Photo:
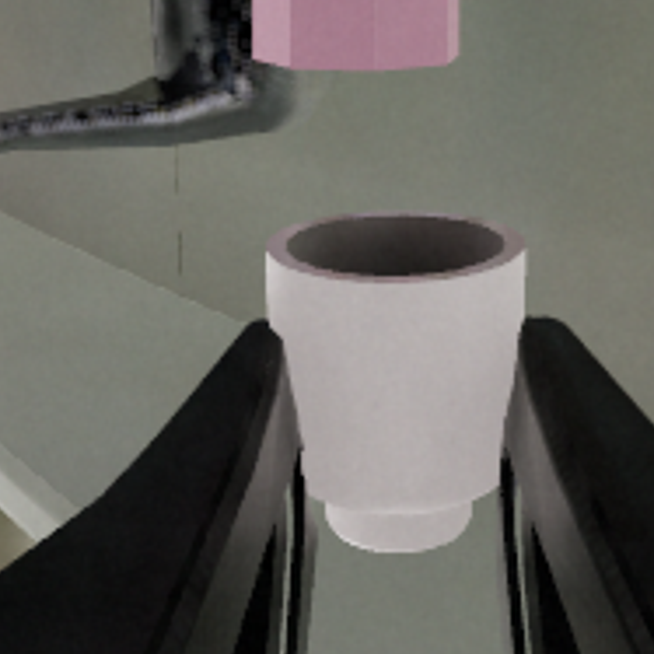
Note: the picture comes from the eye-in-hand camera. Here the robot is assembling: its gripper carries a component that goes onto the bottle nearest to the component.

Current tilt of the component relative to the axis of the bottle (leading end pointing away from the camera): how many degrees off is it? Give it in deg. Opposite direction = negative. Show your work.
Leading end at (395, 242)
20 mm back along its center line: (397, 437)
If it were straight, that would be at (396, 436)
The difference has a component of 1.2 px nearer to the camera
At about 4.63 px/mm, that's 1.2 / 4.63 = 0.3 mm
Its rear end leans asin(0.3 / 20) = 1° that way, so its leading end points further from the camera
=> +1
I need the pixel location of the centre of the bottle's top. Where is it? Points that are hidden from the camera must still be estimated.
(358, 57)
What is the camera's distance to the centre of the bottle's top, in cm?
9.5 cm
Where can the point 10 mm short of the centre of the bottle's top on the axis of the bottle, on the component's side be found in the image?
(358, 167)
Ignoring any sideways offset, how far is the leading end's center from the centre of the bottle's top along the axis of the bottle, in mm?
17.1 mm
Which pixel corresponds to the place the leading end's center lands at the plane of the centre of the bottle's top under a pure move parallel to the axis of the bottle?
(394, 58)
